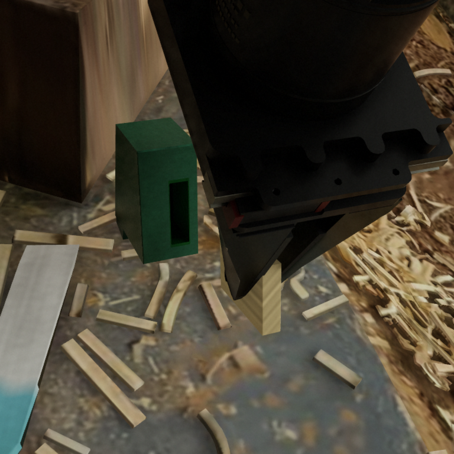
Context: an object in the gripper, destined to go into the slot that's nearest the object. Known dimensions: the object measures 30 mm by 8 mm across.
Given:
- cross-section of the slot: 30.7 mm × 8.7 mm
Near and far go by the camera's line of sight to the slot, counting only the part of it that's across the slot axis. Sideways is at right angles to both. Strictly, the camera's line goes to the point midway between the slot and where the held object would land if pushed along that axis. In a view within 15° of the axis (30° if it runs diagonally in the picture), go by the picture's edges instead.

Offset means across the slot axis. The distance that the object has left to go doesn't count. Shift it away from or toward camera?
Toward

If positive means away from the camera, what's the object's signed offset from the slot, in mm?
+18 mm

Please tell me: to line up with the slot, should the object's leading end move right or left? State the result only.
left

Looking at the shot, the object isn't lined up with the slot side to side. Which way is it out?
Right

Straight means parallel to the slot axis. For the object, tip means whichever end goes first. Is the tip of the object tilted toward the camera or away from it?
away

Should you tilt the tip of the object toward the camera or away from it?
toward

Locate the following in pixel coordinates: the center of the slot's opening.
(179, 213)

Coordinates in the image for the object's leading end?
(228, 255)

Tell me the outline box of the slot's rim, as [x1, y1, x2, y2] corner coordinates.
[169, 180, 189, 244]

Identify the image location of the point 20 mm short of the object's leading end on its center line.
(246, 274)

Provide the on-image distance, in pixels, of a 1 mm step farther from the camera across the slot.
1.9

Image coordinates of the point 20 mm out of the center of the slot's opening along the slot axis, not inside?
(194, 233)

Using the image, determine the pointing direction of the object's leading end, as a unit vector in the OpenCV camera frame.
[-0.38, -0.36, 0.86]

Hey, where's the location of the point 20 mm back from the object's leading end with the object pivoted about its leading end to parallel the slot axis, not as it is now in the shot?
(246, 278)

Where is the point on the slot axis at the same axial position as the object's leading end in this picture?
(196, 236)

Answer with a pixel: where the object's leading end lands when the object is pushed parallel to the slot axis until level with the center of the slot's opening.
(209, 232)
